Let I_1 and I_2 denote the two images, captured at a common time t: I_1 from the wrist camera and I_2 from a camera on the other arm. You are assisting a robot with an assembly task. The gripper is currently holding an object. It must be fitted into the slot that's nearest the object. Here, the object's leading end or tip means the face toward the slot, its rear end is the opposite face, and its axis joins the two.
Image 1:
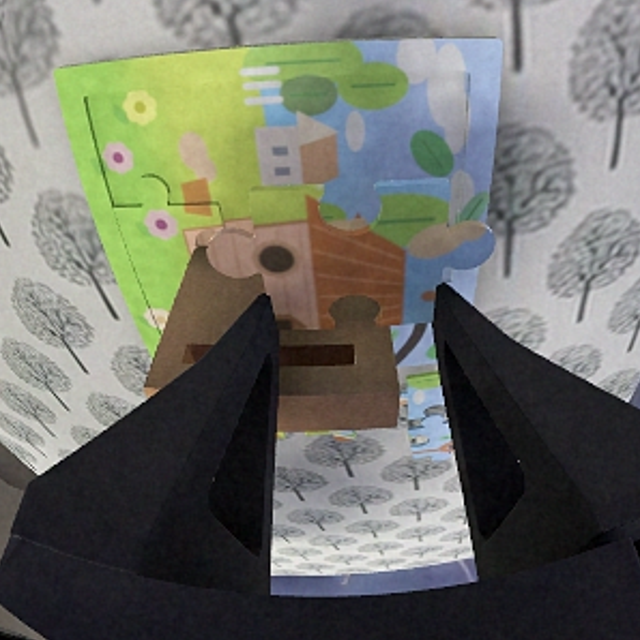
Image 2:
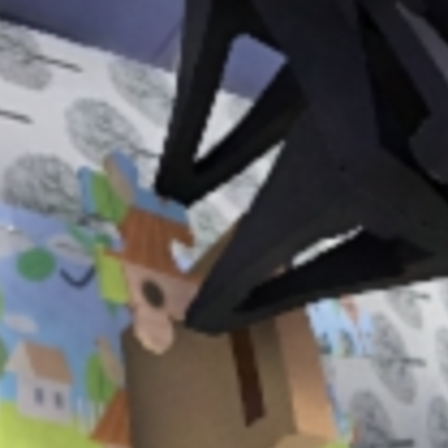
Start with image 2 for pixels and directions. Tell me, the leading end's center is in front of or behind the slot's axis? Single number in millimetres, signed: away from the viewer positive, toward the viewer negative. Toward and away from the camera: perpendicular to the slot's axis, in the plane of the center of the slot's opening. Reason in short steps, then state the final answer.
Image 2: leading end at [198, 262], slot at [241, 341]
Image 1: leading end at [355, 325], slot at [266, 356]
Let g be the gap along the axis, d the offset away from image 2's camera, and s the offset downward in image 2
s ≈ -16.6 mm
In image 2 it looks 19.2 mm out along the axis: 0.7 g + 0.71 d + 0.04 s = 19.2
In image 1 it looks 23.7 mm across the axis (right is positive): 0.86 d - 0.52 s = 23.7
Solving: g = 10.6 mm, d = 17.5 mm
Final answer: 17.5
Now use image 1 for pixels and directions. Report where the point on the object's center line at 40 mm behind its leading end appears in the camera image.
[352, 194]
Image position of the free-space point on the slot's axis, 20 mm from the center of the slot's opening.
[255, 305]
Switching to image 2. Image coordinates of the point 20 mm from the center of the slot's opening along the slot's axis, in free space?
[194, 327]
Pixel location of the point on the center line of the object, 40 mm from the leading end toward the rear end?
[96, 227]
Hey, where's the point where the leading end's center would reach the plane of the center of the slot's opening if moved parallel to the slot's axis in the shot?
[221, 270]
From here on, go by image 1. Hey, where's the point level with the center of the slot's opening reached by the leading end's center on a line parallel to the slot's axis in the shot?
[355, 350]
